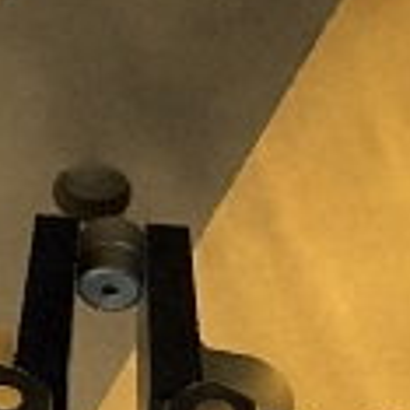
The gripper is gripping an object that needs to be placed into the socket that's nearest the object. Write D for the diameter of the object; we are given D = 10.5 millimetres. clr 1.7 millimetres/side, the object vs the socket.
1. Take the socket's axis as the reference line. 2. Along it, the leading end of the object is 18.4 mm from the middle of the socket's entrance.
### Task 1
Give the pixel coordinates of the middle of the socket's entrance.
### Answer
[92, 193]

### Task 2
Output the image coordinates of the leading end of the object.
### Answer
[112, 238]

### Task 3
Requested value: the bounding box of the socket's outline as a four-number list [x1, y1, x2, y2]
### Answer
[52, 162, 131, 223]

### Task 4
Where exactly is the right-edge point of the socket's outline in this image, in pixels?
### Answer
[131, 196]

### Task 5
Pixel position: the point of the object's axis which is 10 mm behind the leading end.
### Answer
[109, 286]

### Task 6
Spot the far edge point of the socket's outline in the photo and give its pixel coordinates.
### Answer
[90, 223]

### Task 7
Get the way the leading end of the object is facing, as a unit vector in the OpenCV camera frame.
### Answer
[0.09, -0.66, 0.75]

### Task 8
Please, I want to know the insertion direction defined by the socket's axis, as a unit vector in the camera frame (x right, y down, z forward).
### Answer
[0.08, -0.58, 0.81]

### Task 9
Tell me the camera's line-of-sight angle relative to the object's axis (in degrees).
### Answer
47

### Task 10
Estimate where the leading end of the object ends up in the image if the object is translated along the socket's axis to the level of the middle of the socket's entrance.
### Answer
[116, 166]

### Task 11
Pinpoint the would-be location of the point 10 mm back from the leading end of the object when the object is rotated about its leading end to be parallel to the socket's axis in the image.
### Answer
[110, 282]

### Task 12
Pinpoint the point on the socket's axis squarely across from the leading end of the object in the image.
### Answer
[86, 266]

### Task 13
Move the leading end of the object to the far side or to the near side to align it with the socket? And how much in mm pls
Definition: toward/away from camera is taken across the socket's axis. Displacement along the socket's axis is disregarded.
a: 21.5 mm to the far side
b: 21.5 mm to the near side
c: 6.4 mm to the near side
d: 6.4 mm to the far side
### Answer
d

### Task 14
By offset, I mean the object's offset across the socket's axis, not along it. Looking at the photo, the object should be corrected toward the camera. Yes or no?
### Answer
No
